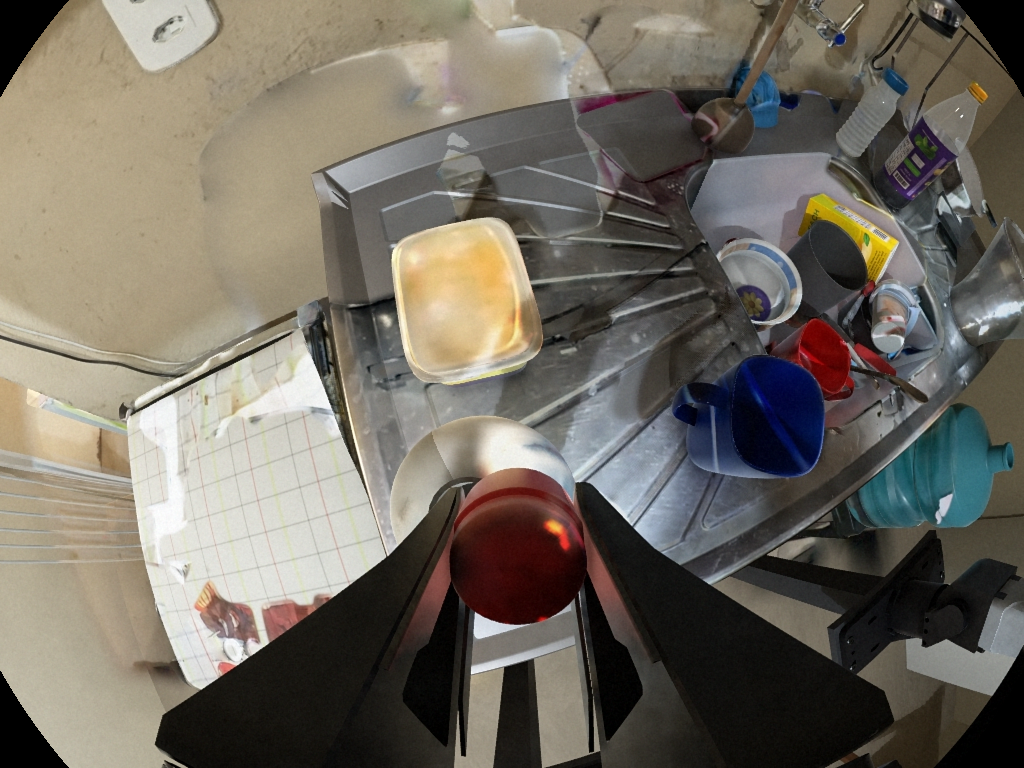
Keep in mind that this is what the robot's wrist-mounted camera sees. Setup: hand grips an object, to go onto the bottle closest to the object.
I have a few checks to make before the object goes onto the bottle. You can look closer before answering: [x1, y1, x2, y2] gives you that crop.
[330, 340, 630, 640]
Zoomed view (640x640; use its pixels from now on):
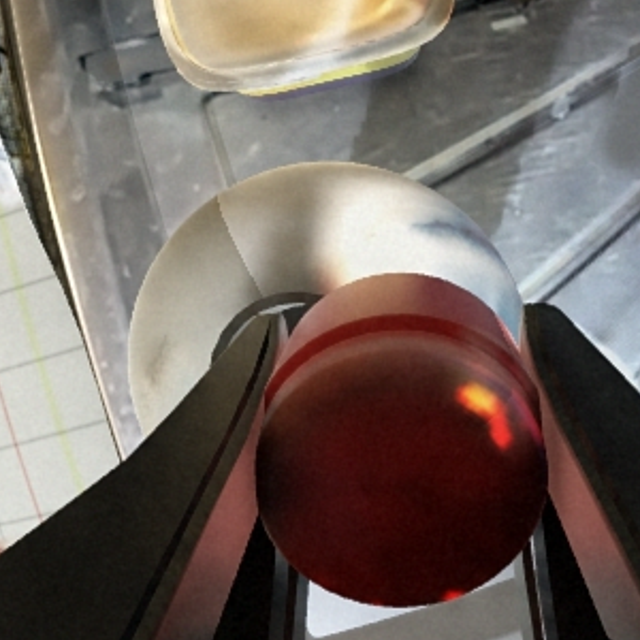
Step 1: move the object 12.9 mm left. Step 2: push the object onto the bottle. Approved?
No. Swing the object's rear end 14° toward the top of the picture, pivoting on its leading end. Then make that move, and push it straight on.
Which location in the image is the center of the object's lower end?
[400, 385]
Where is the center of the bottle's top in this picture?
[296, 380]
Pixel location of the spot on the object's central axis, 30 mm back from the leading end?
[401, 496]
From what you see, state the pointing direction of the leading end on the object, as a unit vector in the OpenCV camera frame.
[0.01, 0.02, 1.00]
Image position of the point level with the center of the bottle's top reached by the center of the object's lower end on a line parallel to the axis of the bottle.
[401, 382]
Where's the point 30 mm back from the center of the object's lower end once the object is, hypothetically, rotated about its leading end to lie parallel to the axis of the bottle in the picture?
[398, 415]
